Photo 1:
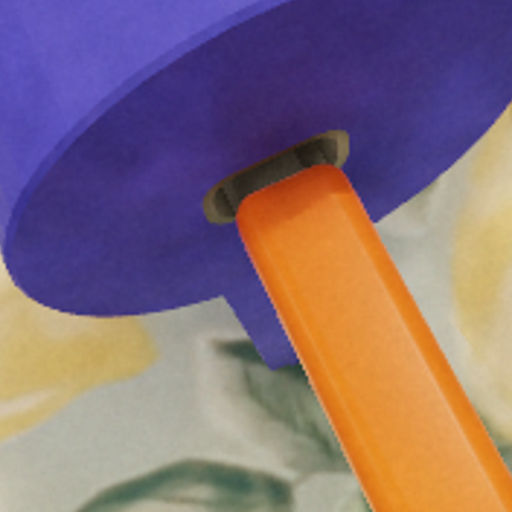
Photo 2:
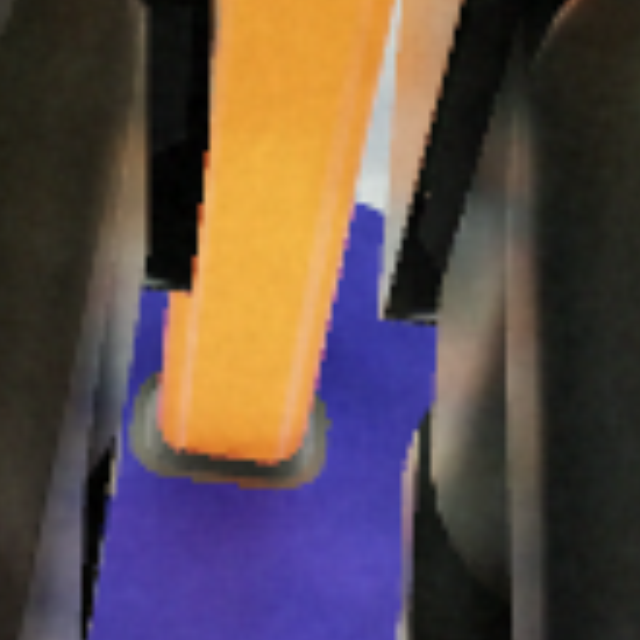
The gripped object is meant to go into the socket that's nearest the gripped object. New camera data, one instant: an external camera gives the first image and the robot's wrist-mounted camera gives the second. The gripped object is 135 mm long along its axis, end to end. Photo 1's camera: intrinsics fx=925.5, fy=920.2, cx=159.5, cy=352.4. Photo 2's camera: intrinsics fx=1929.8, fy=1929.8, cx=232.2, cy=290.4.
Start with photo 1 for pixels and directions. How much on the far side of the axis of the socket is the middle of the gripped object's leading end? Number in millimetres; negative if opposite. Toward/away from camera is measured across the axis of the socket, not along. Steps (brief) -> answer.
Photo 1: leading end at (282, 188), socket at (276, 179)
Photo 2: leading end at (230, 429), socket at (230, 427)
Let g be the gap along the axis, d the offset away from photo 1's camera, and s the offset to the right in photo 1
s ≈ 0.2 mm
In photo 1 it looks 1.0 mm out along the axis: 0.92 g + 0.4 d = 1.0
In photo 2 it looks -0.2 mm out along the axis: 0.58 g + 0.8 d - 0.13 s = -0.2
Solving: g = 1.7 mm, d = -1.5 mm
So: -1.5
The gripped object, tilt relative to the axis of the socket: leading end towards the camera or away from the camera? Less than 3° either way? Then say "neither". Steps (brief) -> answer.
Leading end at (282, 188)
20 mm back along its center line: (376, 371)
If it were straight, that would be at (378, 375)
The difference has a component of 3.4 px towards the camera
At about 2.1 px/mm, that's 3.4 / 2.1 = 1.6 mm
Its back end leans asin(1.6 / 20) = 5° that way, so its leading end points away from the camera
So: Away
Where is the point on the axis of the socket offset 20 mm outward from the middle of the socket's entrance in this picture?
(368, 361)
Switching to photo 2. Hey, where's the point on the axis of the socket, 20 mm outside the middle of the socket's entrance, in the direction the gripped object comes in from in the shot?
(251, 259)
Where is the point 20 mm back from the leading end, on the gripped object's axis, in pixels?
(253, 277)
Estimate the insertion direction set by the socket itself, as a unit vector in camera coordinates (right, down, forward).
[-0.08, 0.64, 0.77]
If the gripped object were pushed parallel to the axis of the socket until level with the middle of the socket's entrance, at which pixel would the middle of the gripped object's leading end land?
(228, 443)
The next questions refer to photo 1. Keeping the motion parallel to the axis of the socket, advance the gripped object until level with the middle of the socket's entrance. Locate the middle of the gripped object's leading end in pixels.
(275, 172)
